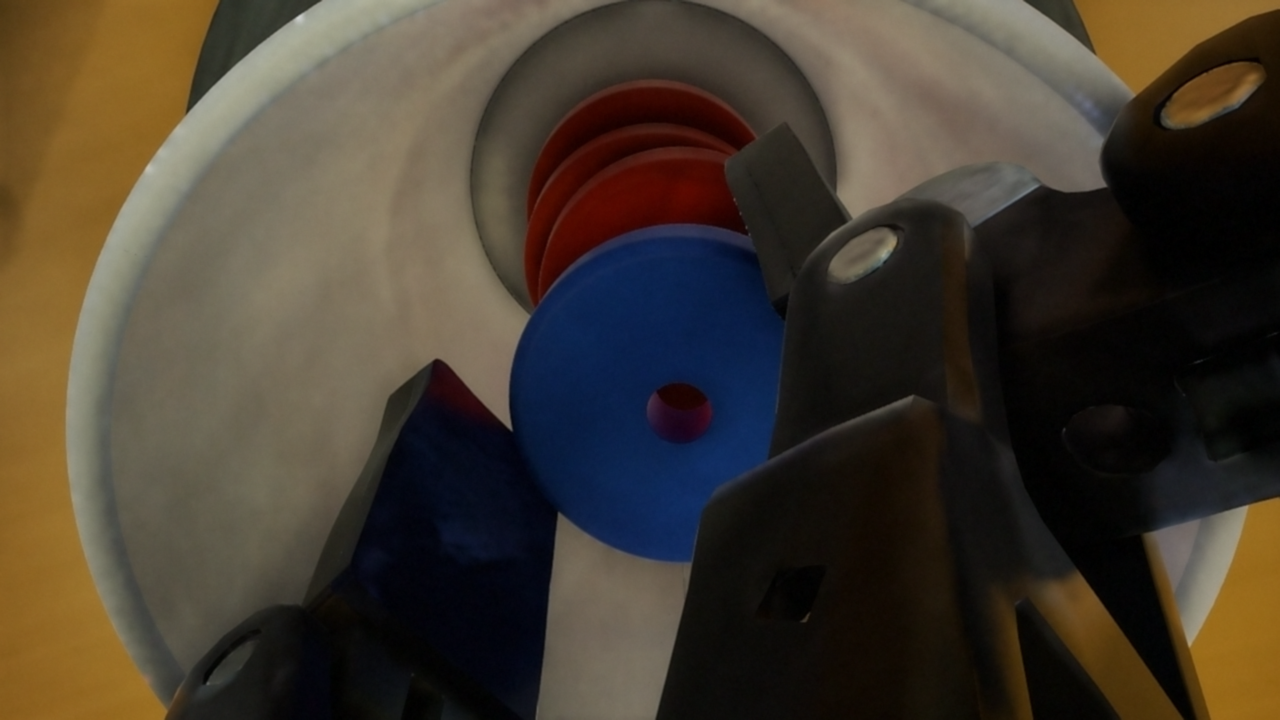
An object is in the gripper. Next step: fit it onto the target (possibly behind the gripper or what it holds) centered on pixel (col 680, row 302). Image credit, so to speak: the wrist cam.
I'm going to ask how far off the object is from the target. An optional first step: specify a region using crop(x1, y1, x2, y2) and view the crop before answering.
crop(430, 20, 1020, 610)
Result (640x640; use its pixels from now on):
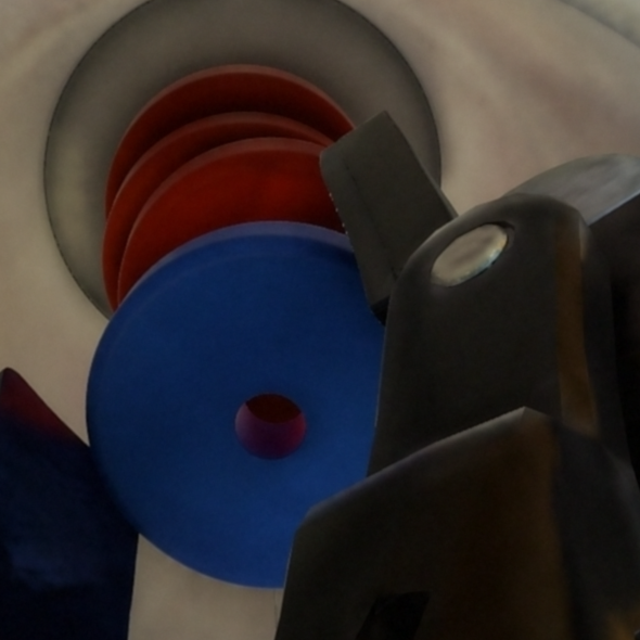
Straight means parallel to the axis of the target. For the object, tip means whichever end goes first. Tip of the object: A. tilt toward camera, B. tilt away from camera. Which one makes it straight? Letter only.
A
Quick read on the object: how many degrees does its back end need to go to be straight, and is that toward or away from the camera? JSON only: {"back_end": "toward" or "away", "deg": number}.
{"back_end": "away", "deg": 6}
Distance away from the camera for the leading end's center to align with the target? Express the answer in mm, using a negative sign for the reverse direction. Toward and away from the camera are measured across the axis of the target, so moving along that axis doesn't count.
-2
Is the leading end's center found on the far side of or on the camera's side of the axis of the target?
far side
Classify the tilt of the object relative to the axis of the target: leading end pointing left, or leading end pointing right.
right
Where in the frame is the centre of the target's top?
[271, 306]
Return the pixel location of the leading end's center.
[275, 392]
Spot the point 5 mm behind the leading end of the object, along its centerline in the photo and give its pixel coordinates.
[273, 409]
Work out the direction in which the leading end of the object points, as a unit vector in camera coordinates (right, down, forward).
[0.10, -0.32, 0.94]
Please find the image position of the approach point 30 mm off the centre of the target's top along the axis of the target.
[279, 418]
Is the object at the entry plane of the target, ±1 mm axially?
no
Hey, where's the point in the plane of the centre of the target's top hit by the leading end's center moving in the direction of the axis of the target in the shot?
[270, 324]
